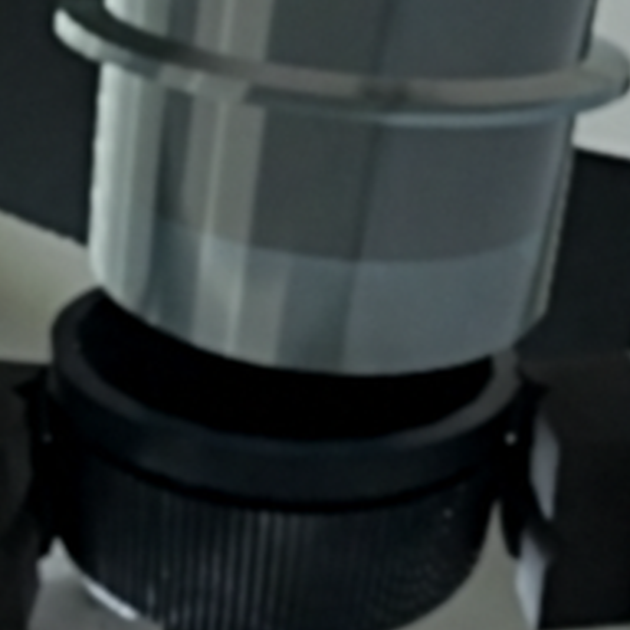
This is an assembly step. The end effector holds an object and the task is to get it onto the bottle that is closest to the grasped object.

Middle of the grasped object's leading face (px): (285, 340)
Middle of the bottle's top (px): (319, 262)
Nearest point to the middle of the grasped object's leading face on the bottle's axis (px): (301, 400)
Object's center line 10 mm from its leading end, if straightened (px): (273, 438)
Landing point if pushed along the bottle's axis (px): (301, 213)

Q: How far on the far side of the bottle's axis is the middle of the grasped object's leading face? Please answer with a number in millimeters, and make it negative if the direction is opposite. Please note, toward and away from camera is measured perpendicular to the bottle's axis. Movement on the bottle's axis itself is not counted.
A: 10

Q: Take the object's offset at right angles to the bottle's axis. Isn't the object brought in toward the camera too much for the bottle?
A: No

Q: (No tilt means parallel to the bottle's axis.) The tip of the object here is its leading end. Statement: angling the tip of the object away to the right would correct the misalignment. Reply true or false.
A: true

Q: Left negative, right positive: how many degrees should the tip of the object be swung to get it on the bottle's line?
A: 1.6°

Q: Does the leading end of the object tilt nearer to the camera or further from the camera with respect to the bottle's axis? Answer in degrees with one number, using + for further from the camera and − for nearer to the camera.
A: 3.8
